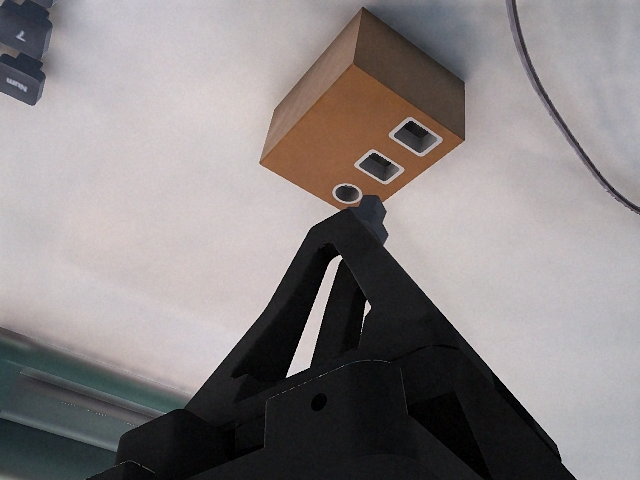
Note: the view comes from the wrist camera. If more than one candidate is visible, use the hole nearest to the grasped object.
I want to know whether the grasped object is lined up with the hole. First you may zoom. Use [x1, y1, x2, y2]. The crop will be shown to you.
[310, 100, 450, 240]
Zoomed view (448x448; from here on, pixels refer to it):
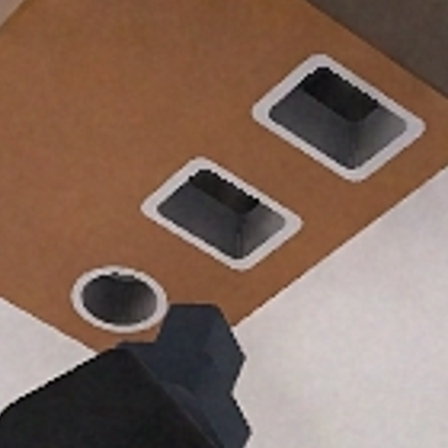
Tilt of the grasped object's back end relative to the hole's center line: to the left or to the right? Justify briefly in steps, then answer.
Leading end at [207, 332]
10 mm back along its center line: [173, 415]
If it were straight, that would be at [198, 413]
The difference has a component of 24.6 px to the left
At about 10.74 px/mm, that's 24.6 / 10.74 = 2.3 mm
Its back end leans asin(2.3 / 10) = 13° that way, so its leading end points to the right
=> Left
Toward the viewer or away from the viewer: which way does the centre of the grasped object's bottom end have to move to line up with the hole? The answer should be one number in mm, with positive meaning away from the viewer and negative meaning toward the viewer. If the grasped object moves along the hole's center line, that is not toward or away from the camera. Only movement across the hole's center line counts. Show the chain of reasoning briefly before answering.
Leading end at [207, 332], hole at [221, 215]
Gap along the axis ≈ 20.2 mm
Pushed straight in, it lands at [224, 184]
Its miss has a component of 31.3 px toward the viewer
Scale that way ≈ 6.9 px/mm
Offset = 31.3 / 6.9 = 4.5 mm
=> 4.5
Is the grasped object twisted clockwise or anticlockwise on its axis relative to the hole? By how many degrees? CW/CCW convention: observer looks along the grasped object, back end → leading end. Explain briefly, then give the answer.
Across its leading end, its midline runs from [182, 331] to [233, 333]
Matched to the hole, that would run from [191, 341] to [224, 323]
So it's rolled about 31° clockwise
=> 31° clockwise
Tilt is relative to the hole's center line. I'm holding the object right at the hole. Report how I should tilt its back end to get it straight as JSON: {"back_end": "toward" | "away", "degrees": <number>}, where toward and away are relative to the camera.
{"back_end": "toward", "degrees": 6}
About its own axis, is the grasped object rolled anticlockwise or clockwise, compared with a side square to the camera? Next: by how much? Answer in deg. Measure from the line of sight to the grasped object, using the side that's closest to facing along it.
34° anticlockwise
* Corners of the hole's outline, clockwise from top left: [152, 210], [203, 165], [291, 221], [238, 263]
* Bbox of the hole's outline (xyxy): [152, 165, 291, 263]
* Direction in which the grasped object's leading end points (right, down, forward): [0.36, -0.80, 0.47]
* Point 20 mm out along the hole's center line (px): [205, 361]
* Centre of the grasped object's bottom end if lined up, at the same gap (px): [204, 362]
